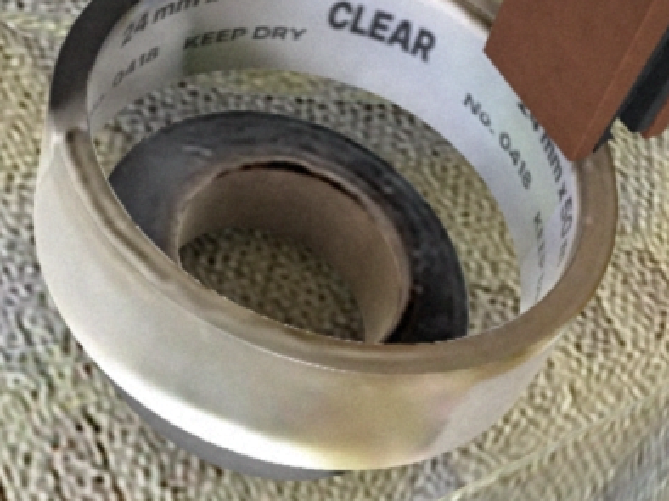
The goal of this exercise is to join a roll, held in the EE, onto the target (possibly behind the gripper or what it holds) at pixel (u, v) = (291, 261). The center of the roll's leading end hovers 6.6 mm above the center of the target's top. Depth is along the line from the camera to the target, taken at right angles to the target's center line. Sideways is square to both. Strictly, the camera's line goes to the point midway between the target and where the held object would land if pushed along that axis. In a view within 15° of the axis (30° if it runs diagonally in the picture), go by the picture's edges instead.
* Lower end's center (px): (304, 237)
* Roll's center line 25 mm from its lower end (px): (344, 139)
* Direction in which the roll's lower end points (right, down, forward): [-0.27, 0.50, 0.82]
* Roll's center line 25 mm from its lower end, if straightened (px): (348, 147)
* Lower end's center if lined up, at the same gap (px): (301, 239)
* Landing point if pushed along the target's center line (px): (294, 258)
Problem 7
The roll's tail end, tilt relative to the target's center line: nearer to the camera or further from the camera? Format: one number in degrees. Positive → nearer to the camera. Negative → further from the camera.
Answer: -2.4
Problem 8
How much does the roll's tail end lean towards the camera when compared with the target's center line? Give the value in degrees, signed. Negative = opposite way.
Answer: -2.4
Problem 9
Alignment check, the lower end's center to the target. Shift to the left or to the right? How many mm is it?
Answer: Left, 0.3 mm
